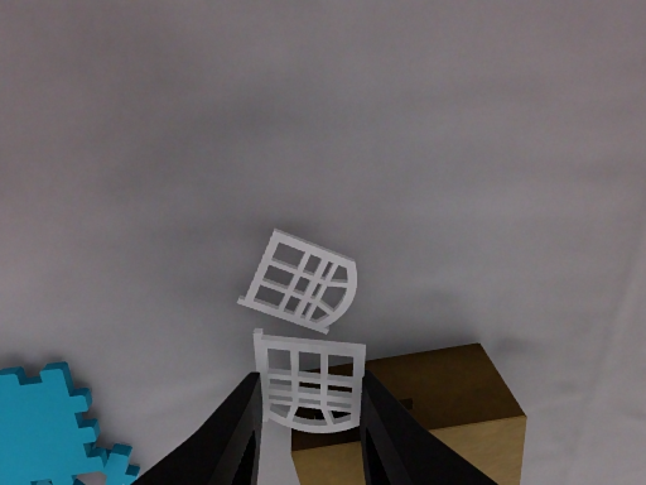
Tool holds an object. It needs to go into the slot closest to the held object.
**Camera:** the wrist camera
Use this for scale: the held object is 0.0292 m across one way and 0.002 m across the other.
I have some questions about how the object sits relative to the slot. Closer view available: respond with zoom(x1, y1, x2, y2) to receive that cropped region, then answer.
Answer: zoom(160, 155, 490, 485)
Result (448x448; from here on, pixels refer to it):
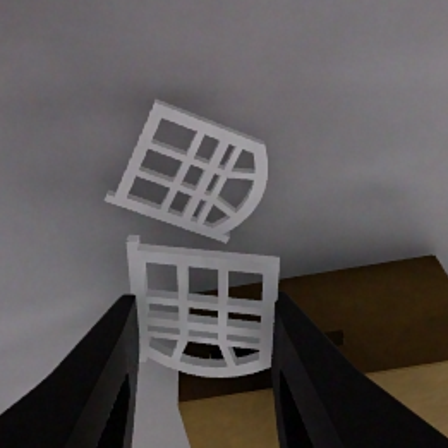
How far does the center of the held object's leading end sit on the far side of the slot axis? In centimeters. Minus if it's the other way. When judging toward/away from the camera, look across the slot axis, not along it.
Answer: -0.44
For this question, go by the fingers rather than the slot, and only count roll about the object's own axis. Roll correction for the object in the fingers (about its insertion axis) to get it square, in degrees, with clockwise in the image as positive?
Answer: -10°
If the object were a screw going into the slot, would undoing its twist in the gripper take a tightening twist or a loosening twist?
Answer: It would take a loosening twist of 10 degrees.
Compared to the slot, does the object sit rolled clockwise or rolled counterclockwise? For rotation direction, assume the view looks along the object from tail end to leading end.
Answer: clockwise
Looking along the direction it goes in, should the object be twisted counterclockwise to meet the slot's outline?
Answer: Yes.
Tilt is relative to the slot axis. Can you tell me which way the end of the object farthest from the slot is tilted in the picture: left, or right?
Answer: Right
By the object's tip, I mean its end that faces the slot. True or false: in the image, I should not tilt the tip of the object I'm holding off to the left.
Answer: True
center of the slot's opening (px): [276, 347]
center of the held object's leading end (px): [204, 372]
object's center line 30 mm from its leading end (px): [202, 263]
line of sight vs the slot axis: 40°
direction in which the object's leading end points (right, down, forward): [0.00, 0.91, 0.42]
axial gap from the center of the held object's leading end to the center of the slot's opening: 0.29 cm
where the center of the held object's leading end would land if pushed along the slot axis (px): [206, 381]
